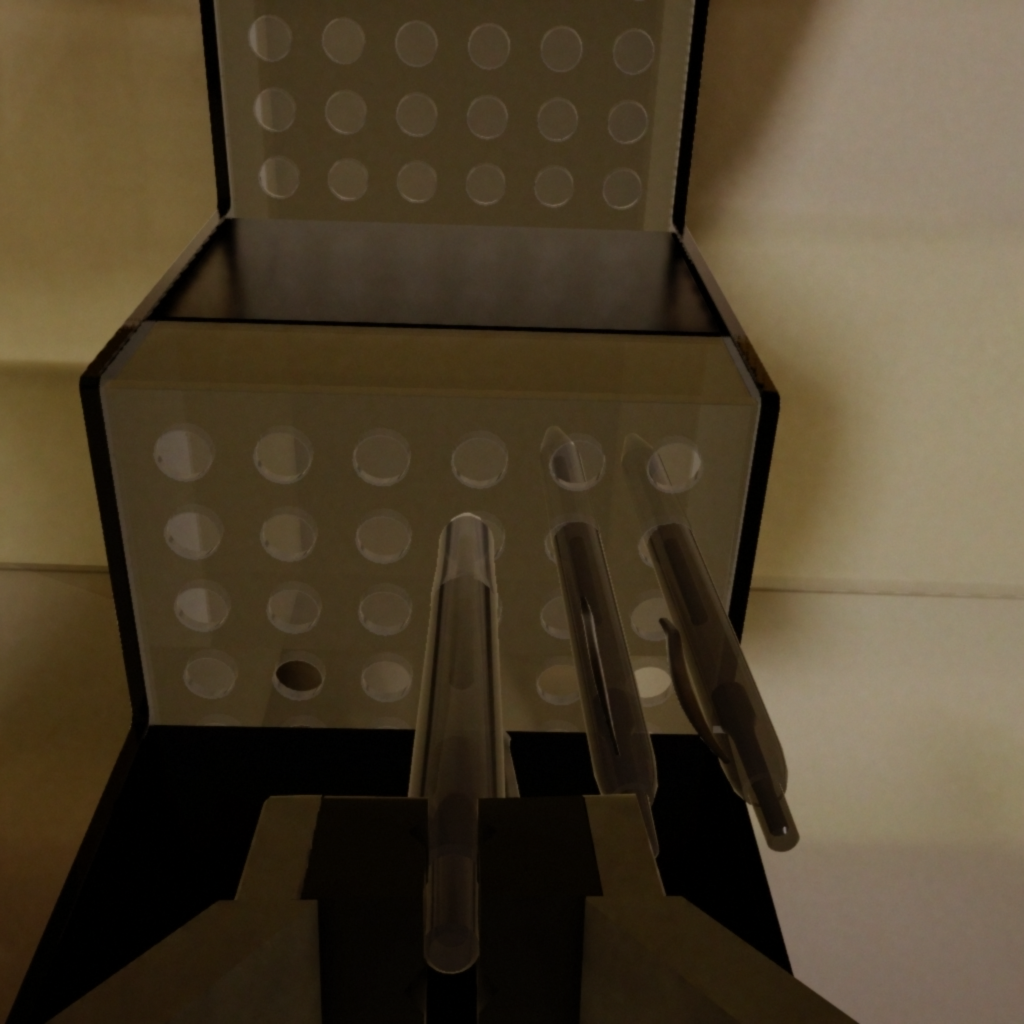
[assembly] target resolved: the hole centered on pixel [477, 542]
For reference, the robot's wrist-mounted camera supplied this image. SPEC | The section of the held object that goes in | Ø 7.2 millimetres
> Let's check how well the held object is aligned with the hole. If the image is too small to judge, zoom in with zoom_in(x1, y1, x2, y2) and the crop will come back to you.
zoom_in(310, 360, 610, 660)
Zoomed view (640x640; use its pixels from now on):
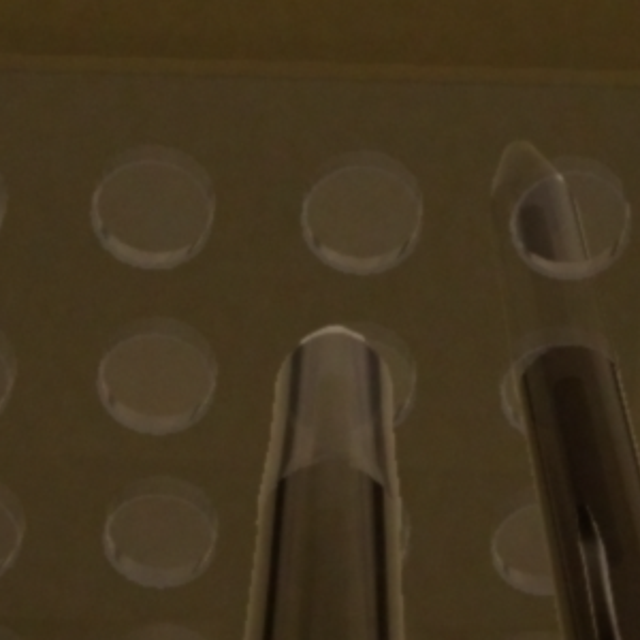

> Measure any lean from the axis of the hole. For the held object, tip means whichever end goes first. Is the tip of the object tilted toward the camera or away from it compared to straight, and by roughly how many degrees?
Away from the camera, 16°

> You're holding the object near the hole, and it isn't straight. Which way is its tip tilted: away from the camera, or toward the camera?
away

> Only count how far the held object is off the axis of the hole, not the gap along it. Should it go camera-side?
No.

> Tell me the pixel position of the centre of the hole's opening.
[358, 388]

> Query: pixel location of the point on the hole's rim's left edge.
[303, 386]

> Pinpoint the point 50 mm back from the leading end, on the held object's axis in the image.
[329, 507]

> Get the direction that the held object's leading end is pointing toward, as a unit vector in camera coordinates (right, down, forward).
[-0.03, -0.25, 0.97]

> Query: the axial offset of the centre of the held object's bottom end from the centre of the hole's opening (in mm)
6 mm

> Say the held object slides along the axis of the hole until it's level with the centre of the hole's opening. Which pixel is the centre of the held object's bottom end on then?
[337, 310]
